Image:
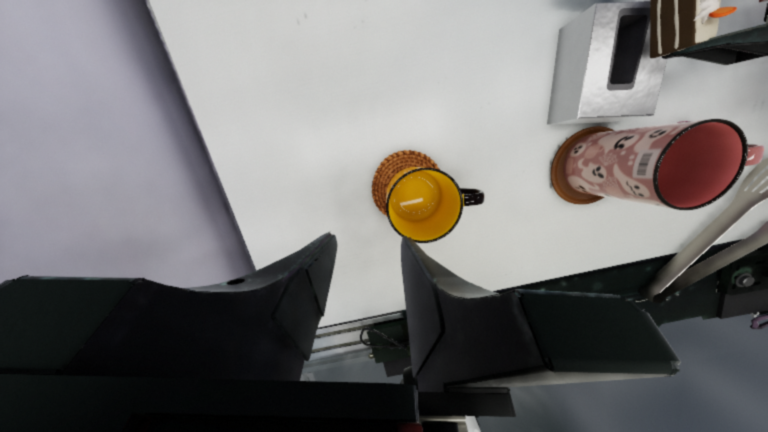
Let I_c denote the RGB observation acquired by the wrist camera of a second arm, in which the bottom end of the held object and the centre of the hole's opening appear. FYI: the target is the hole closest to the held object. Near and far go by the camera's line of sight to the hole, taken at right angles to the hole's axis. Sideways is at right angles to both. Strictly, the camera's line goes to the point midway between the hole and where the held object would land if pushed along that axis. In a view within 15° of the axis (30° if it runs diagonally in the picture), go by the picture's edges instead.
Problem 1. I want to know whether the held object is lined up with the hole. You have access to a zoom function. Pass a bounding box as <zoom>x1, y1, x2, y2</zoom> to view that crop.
<zoom>600, 0, 730, 130</zoom>
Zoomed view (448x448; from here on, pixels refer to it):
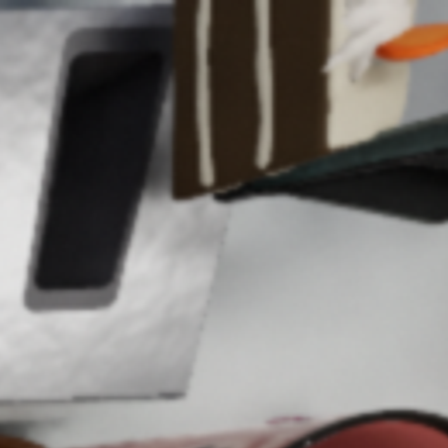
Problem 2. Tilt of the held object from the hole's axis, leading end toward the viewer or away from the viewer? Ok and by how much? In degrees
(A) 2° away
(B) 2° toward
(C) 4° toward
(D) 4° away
C
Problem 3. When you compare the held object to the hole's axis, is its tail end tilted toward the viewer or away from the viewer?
Away
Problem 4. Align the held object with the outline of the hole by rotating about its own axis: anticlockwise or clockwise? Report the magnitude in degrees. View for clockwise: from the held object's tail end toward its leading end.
14° clockwise
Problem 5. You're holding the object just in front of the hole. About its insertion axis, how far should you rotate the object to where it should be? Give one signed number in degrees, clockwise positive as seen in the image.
+14°
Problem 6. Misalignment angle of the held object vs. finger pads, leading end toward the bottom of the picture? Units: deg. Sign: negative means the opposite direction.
+1
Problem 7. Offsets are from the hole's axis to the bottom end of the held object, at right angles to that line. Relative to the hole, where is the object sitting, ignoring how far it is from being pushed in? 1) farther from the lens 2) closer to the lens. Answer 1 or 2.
1
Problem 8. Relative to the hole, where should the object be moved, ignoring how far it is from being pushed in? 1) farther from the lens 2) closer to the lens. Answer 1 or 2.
2
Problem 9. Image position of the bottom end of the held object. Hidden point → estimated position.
(205, 76)
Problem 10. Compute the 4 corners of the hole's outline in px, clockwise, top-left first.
(71, 53), (167, 49), (116, 287), (27, 291)
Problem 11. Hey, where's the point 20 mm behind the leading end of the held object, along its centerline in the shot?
(297, 34)
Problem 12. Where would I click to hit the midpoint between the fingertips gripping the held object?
(279, 37)
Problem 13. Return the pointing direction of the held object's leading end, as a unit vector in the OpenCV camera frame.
[-0.09, -0.25, 0.96]
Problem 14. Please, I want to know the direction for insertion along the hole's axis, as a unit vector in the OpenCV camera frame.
[-0.02, -0.25, 0.97]
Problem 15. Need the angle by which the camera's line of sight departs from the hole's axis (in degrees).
46
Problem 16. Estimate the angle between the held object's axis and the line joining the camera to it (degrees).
53
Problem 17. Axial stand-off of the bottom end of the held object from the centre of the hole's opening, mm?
25 mm
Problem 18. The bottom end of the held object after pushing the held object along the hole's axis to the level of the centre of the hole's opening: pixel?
(115, 119)
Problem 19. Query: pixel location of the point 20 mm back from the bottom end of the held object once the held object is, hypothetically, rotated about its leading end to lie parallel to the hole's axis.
(292, 33)
